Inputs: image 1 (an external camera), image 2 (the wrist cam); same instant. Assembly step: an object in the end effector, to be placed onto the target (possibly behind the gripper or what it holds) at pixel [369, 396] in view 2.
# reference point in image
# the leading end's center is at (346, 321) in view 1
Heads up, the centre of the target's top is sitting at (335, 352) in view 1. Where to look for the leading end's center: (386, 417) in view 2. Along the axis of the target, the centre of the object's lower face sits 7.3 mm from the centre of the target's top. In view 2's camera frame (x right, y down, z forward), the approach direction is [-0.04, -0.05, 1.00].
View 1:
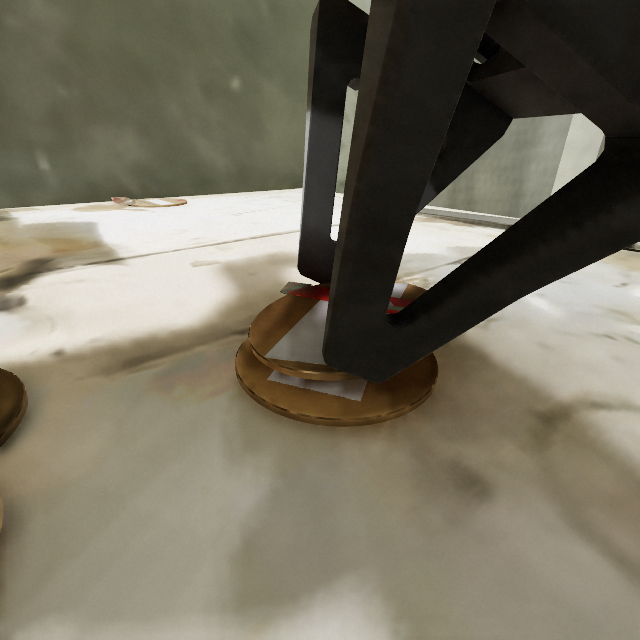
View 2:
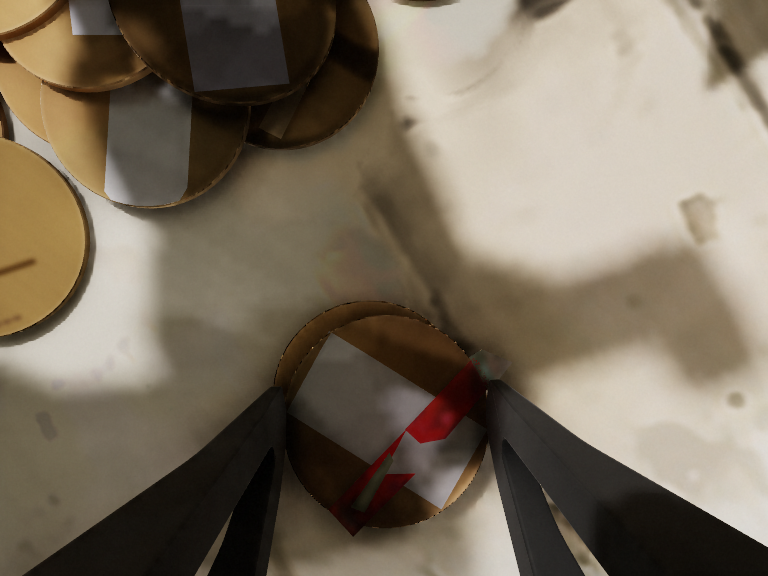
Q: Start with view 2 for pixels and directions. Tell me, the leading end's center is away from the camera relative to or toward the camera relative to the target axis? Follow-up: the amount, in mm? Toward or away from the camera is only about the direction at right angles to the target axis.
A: 3.8 mm away

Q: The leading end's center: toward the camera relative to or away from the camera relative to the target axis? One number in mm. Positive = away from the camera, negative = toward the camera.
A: +3.8

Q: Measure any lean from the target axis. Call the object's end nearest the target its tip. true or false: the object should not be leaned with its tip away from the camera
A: true

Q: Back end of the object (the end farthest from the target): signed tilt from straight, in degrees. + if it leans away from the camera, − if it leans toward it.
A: -9°
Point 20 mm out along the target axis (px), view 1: (338, 285)
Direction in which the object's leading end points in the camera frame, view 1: [0.13, 0.88, 0.45]
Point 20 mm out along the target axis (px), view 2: (369, 422)
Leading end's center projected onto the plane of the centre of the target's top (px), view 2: (385, 408)
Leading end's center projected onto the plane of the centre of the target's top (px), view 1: (345, 343)
